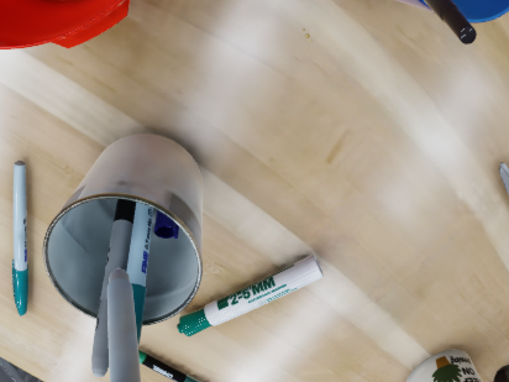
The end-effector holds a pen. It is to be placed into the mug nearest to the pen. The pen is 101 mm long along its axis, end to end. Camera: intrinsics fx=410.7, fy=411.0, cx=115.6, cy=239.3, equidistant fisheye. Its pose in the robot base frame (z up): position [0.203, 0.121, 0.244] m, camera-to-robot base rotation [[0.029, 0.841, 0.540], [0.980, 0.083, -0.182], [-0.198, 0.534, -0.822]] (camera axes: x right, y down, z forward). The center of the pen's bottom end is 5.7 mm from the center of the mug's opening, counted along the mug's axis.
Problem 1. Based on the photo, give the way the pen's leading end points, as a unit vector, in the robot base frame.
[0.02, -0.23, -0.97]
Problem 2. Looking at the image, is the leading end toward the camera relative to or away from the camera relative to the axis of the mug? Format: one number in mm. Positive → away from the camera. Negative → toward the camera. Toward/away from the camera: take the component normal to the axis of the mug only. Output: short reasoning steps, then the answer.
Leading end at (118, 267), mug at (119, 268)
Gap along the axis ≈ 5.7 mm
Pushed straight in, it lands at (121, 259)
Its miss has a component of 8.7 px toward the camera
Scale that way ≈ 1.75 px/mm
Offset = 8.7 / 1.75 = 5.0 mm
=> -5.0
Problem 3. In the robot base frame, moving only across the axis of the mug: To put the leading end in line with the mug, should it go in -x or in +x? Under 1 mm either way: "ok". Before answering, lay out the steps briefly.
Move right ≈ 0.8 mm, along [0.27, 0.96, 0.00]
Move away from the camera ≈ 5.0 mm, along [0.96, -0.27, 0.00]
x: 0.8 × 0.27 + 5.0 × 0.96 = 5.0 mm
=> +x
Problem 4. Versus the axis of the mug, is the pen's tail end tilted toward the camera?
yes
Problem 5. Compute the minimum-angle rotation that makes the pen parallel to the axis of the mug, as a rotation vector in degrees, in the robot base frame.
[13, 1, 0]
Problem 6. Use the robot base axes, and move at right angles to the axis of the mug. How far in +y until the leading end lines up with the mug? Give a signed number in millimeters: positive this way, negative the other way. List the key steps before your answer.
Move right ≈ 0.8 mm, along [0.27, 0.96, 0.00]
Move away from the camera ≈ 5.0 mm, along [0.96, -0.27, 0.00]
y: 0.8 × 0.96 + 5.0 × -0.27 = -0.6 mm
=> -0.6
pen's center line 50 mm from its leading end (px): (123, 352)
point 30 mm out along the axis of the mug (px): (105, 313)
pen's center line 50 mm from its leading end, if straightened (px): (90, 352)
